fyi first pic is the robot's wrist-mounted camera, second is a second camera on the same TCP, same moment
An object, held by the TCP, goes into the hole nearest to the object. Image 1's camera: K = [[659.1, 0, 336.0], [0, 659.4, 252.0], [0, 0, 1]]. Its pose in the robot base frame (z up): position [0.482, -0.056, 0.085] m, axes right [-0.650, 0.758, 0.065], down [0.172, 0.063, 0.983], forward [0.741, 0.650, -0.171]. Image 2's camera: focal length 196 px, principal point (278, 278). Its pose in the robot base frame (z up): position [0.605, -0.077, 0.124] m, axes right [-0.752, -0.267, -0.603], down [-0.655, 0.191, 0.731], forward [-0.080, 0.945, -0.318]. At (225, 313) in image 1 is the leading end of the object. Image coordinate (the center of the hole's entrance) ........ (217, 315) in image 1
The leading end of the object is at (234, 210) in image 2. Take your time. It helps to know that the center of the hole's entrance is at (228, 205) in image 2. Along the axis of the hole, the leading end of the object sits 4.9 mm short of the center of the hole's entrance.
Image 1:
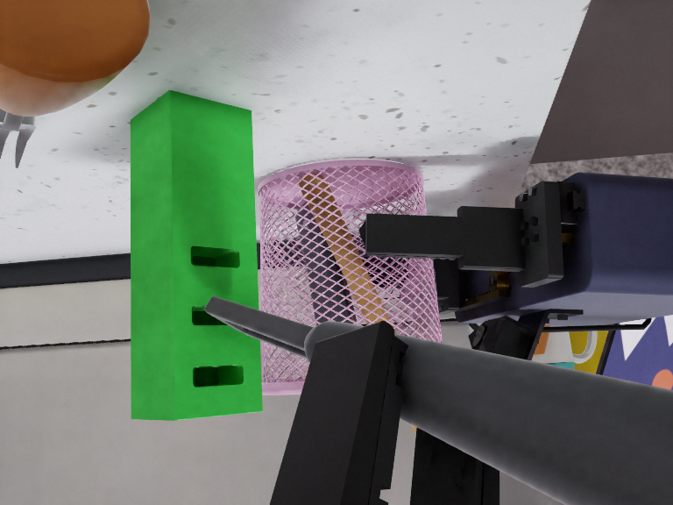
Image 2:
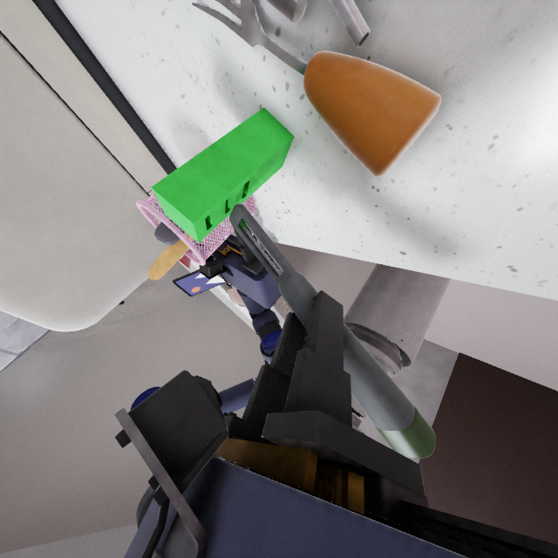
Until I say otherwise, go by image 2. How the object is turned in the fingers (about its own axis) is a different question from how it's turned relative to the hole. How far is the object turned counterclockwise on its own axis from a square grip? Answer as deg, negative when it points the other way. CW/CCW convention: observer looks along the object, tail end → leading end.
1
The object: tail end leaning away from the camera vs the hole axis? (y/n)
no
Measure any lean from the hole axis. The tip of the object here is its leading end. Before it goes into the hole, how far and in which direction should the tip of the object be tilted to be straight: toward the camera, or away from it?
13° toward the camera
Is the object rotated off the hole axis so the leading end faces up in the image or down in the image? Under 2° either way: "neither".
up
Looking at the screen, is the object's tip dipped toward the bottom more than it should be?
No
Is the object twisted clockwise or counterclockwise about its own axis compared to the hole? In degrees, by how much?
clockwise, 27°
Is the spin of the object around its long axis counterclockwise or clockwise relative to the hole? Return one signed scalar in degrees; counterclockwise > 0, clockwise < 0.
-27
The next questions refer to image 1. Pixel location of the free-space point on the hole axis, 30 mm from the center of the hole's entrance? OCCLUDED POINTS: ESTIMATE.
(276, 303)
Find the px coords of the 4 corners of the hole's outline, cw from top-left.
(191, 305), (241, 306), (241, 325), (192, 325)
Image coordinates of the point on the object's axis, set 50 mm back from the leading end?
(316, 346)
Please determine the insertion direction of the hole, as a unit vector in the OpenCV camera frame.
[-0.65, 0.17, 0.74]
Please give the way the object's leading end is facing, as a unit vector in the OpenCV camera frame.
[-0.55, -0.07, 0.83]
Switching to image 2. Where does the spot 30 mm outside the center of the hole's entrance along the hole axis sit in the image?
(262, 236)
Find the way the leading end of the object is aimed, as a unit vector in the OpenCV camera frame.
[-0.61, -0.79, 0.12]
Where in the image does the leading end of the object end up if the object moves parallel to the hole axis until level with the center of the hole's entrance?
(228, 205)
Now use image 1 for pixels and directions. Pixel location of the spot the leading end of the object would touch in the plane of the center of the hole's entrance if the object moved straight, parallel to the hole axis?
(217, 315)
